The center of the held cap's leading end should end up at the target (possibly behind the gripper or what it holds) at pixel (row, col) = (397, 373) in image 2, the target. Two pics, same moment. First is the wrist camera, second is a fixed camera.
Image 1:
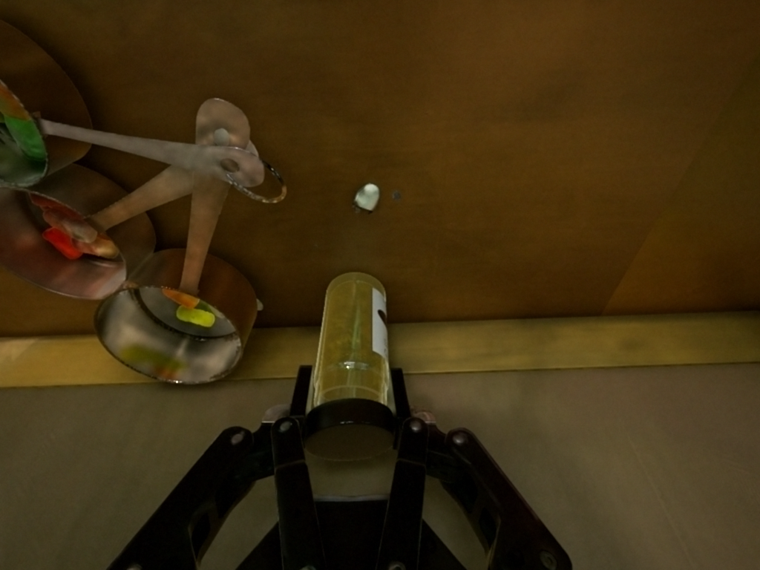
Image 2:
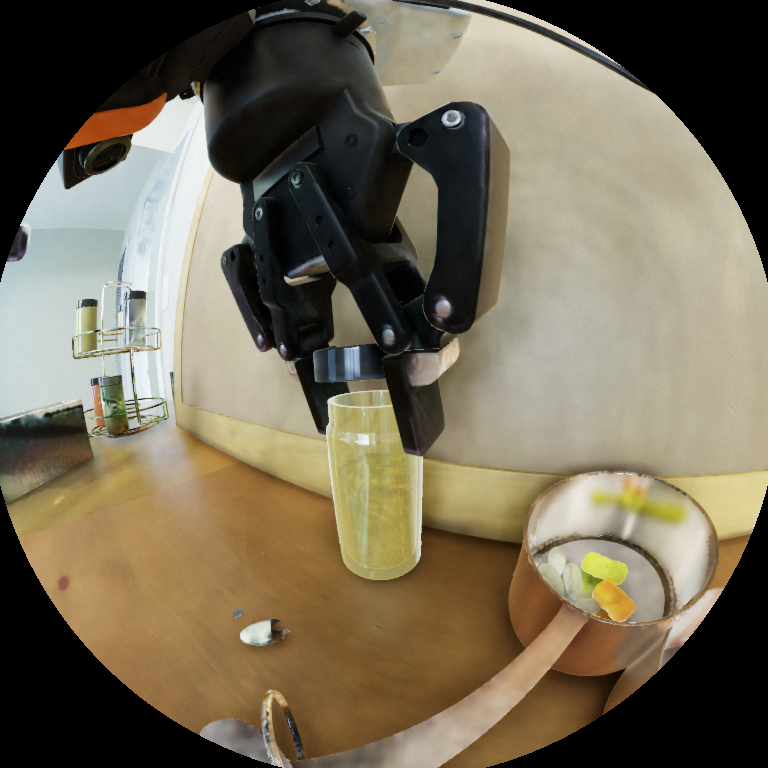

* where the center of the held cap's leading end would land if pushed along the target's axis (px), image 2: x=369, y=398
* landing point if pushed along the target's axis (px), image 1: x=350, y=402
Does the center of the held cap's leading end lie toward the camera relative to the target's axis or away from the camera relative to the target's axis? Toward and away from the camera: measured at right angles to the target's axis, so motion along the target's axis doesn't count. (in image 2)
toward
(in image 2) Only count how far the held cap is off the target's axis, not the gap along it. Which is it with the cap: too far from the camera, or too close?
Too close to the camera, 1.7 mm.
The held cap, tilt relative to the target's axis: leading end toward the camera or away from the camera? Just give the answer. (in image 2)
toward
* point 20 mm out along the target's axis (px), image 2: x=371, y=350
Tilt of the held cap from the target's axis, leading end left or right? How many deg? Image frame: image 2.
2° right
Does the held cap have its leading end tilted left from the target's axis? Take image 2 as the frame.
no
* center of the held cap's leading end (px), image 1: x=349, y=419
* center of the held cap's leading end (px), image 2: x=368, y=376
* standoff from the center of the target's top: 9.2 mm
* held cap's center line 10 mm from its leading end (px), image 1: x=350, y=439
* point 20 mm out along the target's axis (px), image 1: x=348, y=443
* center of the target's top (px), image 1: x=350, y=404
